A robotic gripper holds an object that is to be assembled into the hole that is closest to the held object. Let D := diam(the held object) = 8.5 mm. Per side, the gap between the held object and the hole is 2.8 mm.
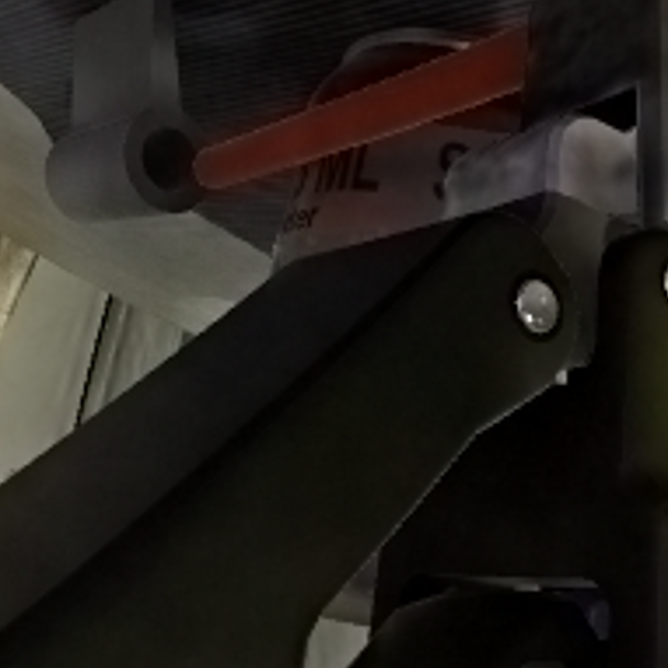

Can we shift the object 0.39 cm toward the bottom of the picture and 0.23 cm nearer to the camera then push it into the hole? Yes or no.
No. That move goes the wrong way. Tilt the object's tail end 3° toward the bottom of the picture and 3° further from the camera, pivoting on its leading end. Shift the object 0.39 cm toward the top of the picture and 0.23 cm nearer to the camera. Then guide it straight in.
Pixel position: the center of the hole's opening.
[170, 159]
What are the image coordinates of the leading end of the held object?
[210, 169]
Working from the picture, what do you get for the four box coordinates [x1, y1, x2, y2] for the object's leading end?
[192, 149, 228, 189]
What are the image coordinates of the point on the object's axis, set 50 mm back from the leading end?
[351, 120]
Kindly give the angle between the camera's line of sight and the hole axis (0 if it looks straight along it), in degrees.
31°
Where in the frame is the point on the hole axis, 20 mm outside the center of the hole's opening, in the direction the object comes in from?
[219, 147]
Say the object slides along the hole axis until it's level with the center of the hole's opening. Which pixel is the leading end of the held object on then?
[184, 175]
